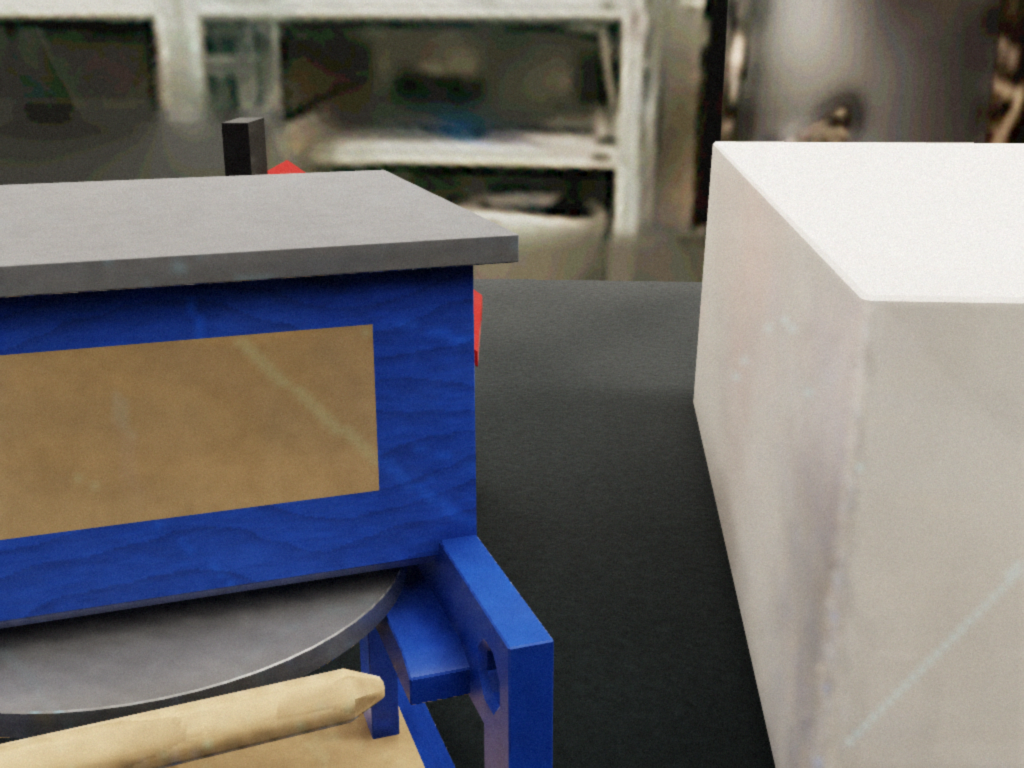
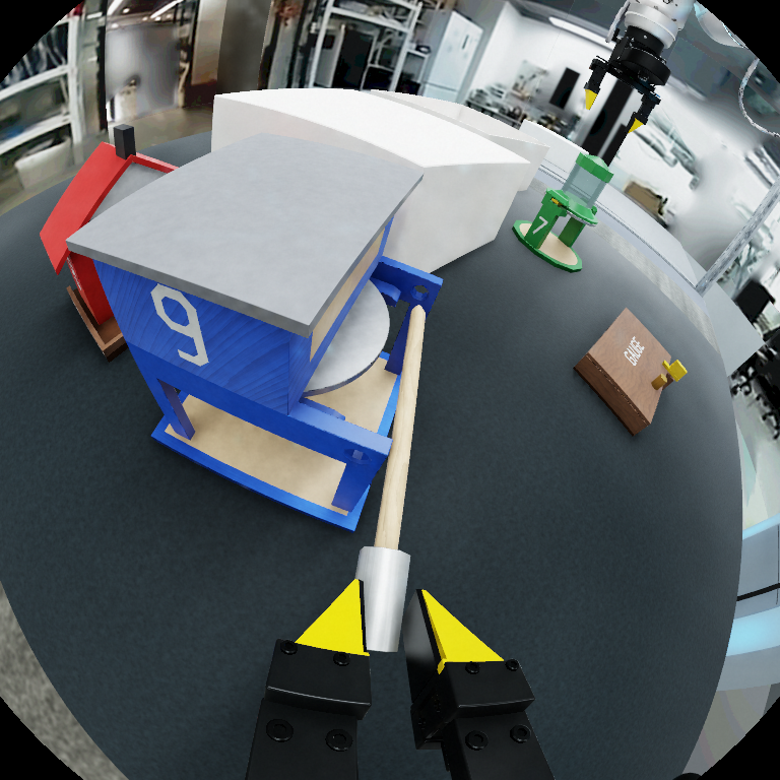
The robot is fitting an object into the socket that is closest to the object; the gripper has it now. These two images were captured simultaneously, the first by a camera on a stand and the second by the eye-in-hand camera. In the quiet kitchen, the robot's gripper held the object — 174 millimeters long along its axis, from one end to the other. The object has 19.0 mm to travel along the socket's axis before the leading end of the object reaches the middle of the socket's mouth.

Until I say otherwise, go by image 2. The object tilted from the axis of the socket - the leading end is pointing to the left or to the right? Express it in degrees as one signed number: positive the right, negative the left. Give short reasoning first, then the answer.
Leading end at [418, 307]
50 mm back along its center line: [411, 368]
If it were straight, that would be at [396, 367]
The difference has a component of 13.7 px to the right
At about 2.03 px/mm, that's 13.7 / 2.03 = 6.7 mm
Its rear end leans asin(6.7 / 50) = 8° that way, so its leading end points to the left
So: -8
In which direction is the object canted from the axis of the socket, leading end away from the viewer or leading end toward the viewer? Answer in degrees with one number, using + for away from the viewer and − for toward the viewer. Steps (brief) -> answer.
Leading end at [418, 307]
50 mm back along its center line: [411, 368]
If it were straight, that would be at [396, 367]
The difference has a component of 3.0 px toward the viewer
At about 1.32 px/mm, that's 3.0 / 1.32 = 2.3 mm
Its rear end leans asin(2.3 / 50) = 3° that way, so its leading end points away from the viewer
So: +3
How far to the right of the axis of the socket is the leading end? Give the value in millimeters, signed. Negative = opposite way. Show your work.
Leading end at [418, 307], socket at [420, 292]
Gap along the axis ≈ 19.0 mm
Pushed straight in, it lands at [425, 289]
Its miss has a component of 4.0 px to the right
Scale that way ≈ 1.57 px/mm
Offset = 4.0 / 1.57 = 2.5 mm
So: +2.5
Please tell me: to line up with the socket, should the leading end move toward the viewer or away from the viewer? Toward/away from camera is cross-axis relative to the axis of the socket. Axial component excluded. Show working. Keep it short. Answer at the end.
Image 2: leading end at [418, 307], socket at [420, 292]
Image 1: leading end at [382, 687], socket at [489, 676]
Let g be the gap along the axis, d the offset away from image 2's camera, and s the offset to the right in image 2
s ≈ 2.6 mm
In image 2 it looks 8.5 mm out along the axis: 0.6 g + 0.8 d - 0.01 s = 8.5
In image 1 it looks 17.4 mm out along the axis: 0.97 g + 0.13 d - 0.21 s = 17.4
Solving: g = 19.0 mm, d = -3.6 mm
So: Away
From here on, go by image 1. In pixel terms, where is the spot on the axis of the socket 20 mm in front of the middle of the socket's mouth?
[373, 699]
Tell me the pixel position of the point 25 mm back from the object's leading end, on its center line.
[227, 723]
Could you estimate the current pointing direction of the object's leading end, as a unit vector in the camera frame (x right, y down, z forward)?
[0.89, -0.10, 0.44]
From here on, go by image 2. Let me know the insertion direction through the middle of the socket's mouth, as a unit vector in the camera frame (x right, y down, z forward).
[0.28, -0.76, 0.59]
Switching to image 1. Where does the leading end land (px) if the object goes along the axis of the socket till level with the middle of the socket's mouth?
[493, 665]
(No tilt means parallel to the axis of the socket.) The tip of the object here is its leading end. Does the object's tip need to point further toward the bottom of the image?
Yes
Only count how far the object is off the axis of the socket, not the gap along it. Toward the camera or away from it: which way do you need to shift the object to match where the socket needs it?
Away
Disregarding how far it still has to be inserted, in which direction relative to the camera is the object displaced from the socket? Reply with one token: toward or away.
toward
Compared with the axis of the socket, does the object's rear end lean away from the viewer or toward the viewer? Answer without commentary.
Toward
